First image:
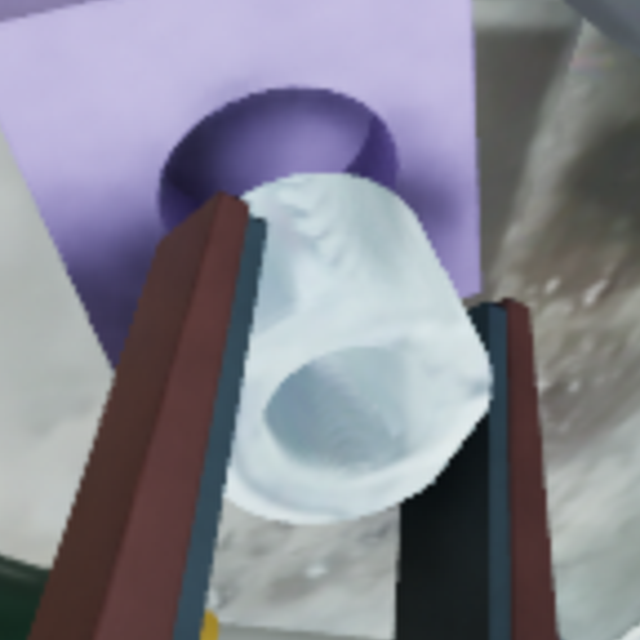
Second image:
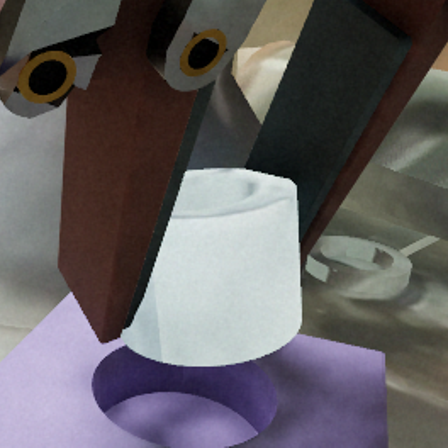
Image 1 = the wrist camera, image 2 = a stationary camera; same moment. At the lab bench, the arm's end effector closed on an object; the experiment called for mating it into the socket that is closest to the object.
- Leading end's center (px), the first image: (309, 279)
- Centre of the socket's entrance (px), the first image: (281, 186)
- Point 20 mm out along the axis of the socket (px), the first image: (307, 275)
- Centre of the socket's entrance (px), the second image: (183, 385)
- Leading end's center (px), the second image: (208, 317)
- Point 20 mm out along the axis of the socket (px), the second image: (191, 304)
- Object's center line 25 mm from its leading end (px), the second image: (198, 204)
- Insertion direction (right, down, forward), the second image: [-0.06, 0.94, 0.33]
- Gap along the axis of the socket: 17.7 mm
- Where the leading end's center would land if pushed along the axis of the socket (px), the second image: (200, 389)
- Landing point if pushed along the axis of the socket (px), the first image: (286, 202)
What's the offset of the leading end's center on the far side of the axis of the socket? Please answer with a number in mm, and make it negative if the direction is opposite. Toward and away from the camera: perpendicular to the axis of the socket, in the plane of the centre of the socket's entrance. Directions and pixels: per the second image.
-0.5
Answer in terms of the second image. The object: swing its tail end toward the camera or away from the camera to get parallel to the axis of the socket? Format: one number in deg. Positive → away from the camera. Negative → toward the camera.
-1
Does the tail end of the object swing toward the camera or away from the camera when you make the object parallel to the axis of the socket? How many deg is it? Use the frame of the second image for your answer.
Toward, 1°
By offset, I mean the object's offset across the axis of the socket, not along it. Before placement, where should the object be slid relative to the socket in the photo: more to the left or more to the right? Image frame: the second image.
It should be slid more to the left.
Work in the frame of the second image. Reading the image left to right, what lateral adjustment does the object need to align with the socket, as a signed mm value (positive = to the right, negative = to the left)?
-3.7 mm
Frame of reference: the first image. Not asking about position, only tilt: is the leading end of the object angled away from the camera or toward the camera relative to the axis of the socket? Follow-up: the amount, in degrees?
Away, 10°
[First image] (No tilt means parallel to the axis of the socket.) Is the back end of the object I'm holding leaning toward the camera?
Yes.
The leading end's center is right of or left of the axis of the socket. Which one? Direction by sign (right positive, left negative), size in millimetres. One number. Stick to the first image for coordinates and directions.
0.1
